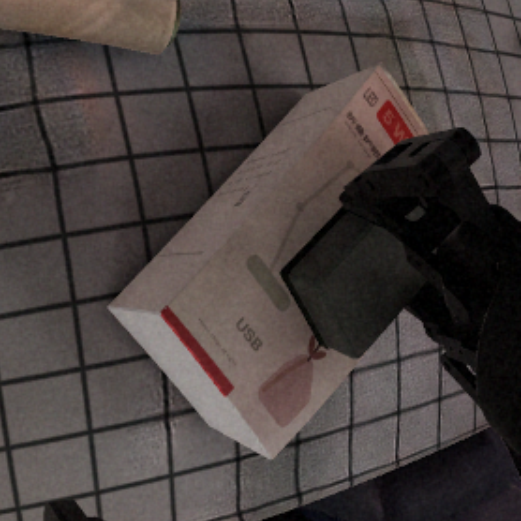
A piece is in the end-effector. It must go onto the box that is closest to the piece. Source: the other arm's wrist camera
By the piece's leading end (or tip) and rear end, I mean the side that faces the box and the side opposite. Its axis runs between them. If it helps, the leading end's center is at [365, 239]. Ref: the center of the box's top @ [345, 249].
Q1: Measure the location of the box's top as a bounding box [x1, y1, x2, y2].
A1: [155, 59, 471, 464]
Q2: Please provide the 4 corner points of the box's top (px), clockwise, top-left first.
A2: [381, 59], [471, 203], [274, 464], [155, 316]
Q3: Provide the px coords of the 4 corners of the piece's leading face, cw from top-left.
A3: [401, 139], [436, 213], [319, 346], [277, 272]
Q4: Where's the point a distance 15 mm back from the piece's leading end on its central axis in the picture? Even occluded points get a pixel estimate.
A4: [385, 243]
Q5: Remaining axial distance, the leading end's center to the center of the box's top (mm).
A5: 8 mm
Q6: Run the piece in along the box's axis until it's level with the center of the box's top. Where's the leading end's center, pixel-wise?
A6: [356, 240]
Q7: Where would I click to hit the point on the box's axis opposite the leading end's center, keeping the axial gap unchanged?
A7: [354, 249]
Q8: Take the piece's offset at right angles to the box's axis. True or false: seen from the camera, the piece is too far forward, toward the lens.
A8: False
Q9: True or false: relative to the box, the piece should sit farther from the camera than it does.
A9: False
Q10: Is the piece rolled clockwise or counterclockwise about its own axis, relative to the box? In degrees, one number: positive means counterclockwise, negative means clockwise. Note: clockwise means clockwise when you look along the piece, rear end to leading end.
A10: -2
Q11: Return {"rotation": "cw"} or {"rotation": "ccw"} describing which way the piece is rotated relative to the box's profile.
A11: {"rotation": "cw"}
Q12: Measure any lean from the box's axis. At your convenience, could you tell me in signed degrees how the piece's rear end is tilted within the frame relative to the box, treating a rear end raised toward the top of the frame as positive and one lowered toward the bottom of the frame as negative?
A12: -8°
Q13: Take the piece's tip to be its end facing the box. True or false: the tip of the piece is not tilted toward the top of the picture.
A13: False
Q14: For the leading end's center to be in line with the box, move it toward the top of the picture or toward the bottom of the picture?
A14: down
